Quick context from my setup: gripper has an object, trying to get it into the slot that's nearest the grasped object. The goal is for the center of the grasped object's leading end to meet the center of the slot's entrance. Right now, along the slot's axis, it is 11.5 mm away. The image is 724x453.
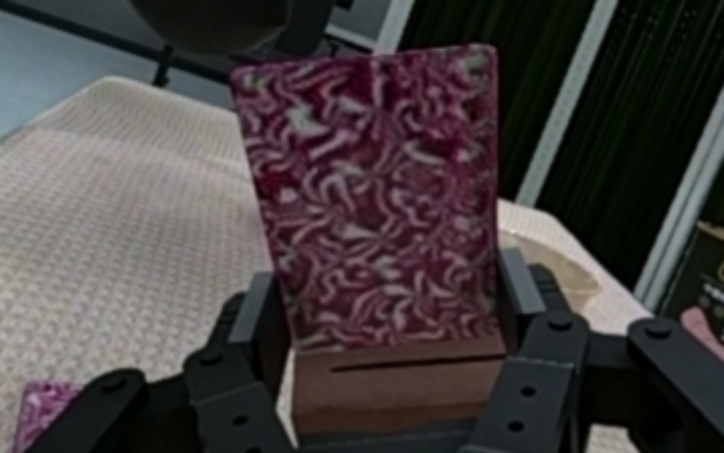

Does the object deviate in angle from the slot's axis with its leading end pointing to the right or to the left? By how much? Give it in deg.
3° right

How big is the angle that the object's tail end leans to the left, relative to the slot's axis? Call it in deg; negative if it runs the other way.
3

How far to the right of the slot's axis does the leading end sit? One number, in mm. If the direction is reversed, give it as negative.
-10

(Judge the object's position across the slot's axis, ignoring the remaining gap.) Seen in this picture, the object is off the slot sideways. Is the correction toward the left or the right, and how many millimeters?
Toward the right, 10 mm

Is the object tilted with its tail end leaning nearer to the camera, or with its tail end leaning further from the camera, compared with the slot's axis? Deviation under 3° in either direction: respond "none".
further

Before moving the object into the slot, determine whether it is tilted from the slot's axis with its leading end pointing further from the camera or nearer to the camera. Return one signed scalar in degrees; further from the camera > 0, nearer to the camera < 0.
-8

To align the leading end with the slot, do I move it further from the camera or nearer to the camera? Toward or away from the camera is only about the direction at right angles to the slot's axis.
further

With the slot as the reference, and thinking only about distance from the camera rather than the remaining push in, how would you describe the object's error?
Closer to the camera than the target
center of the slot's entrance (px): (431, 362)
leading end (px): (396, 344)
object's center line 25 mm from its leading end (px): (388, 276)
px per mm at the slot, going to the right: 3.5
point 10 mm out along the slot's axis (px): (431, 341)
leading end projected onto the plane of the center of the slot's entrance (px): (398, 368)
